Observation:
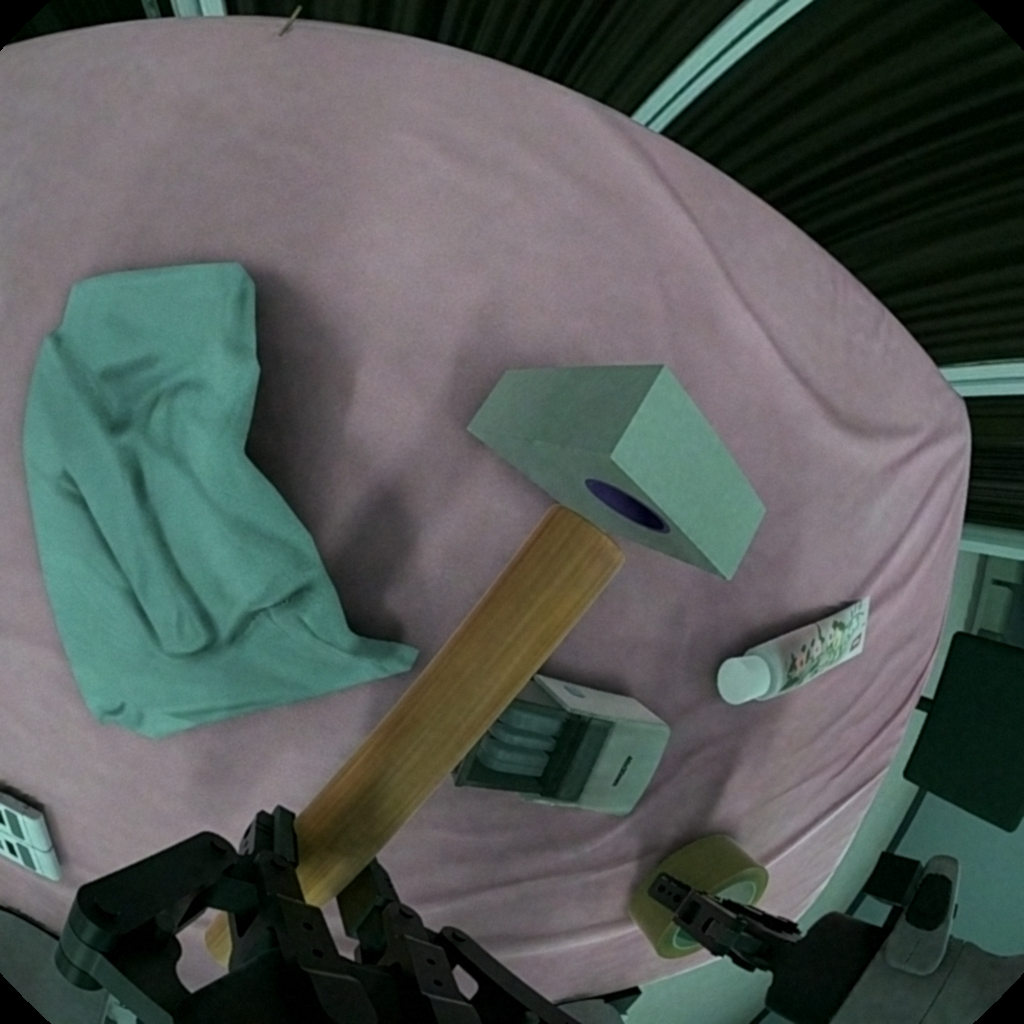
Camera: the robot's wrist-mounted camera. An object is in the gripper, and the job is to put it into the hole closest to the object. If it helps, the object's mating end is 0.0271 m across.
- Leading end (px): (591, 529)
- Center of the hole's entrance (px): (627, 507)
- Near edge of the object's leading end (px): (594, 522)
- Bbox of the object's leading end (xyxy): [555, 501, 627, 557]
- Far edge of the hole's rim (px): (622, 514)
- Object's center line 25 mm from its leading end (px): (538, 597)
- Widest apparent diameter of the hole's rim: 85 px
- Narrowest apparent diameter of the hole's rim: 19 px
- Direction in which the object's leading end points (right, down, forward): [0.62, -0.78, 0.07]
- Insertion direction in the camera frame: [0.54, -0.84, 0.09]
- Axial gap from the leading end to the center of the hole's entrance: 1.47 cm
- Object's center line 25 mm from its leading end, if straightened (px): (545, 602)
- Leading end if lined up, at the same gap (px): (604, 545)
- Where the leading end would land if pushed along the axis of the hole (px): (616, 488)

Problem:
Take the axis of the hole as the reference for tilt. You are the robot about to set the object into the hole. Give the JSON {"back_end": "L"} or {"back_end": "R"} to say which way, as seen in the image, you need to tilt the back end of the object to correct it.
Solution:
{"back_end": "R"}

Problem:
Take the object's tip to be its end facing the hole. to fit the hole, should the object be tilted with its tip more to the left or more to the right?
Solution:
left

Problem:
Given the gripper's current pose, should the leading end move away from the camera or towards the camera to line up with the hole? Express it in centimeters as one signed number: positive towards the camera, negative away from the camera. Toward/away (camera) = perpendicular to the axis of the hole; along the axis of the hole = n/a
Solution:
-1.42
